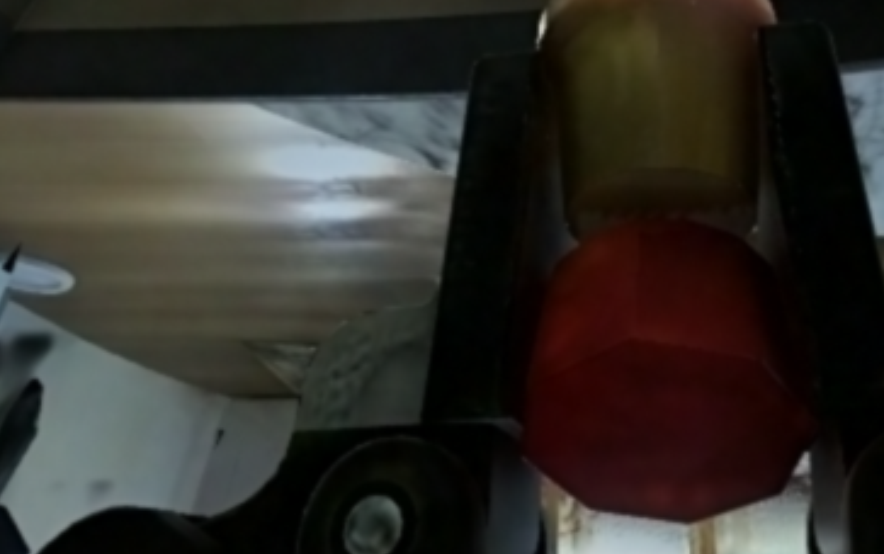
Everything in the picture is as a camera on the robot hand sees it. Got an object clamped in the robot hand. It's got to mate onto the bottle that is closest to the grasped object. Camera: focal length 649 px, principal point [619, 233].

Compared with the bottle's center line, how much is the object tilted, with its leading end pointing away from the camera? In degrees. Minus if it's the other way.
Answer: 24
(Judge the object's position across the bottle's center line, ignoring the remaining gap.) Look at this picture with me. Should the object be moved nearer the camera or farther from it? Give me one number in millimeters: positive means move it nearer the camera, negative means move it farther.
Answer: +7 mm
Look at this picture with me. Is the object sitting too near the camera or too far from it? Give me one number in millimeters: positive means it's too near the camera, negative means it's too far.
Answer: -7 mm
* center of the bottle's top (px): [660, 223]
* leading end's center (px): [663, 316]
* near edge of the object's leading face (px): [661, 217]
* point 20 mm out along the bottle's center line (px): [664, 442]
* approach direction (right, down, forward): [0.02, -0.87, 0.49]
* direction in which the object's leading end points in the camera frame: [0.05, -0.59, 0.80]
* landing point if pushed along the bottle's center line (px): [661, 256]
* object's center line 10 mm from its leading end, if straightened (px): [665, 420]
